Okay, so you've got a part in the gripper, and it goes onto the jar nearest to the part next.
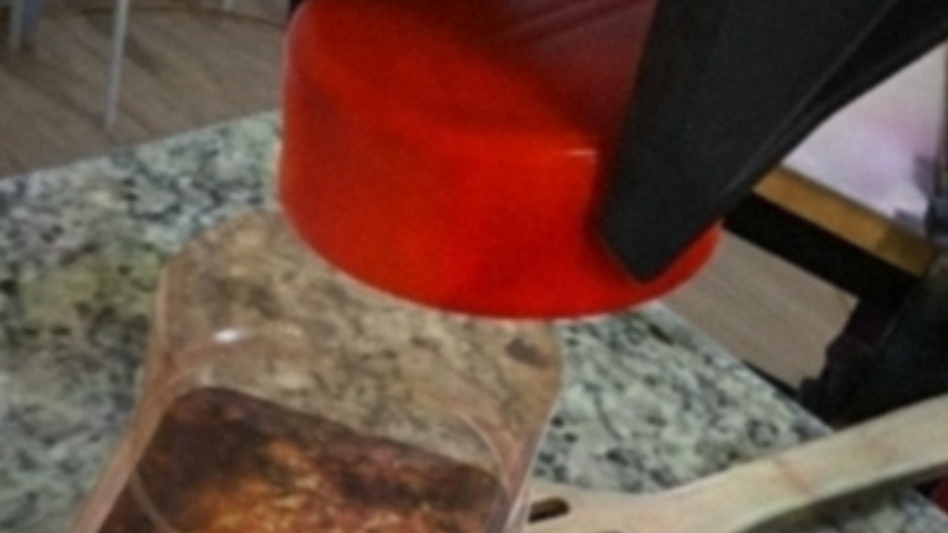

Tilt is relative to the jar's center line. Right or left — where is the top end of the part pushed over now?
It is pushed over to the left.

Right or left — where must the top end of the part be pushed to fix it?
It must be pushed to the right.

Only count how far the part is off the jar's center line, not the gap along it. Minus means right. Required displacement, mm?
11.6 mm

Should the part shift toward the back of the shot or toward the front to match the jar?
Toward the front

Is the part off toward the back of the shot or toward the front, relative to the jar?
Toward the back
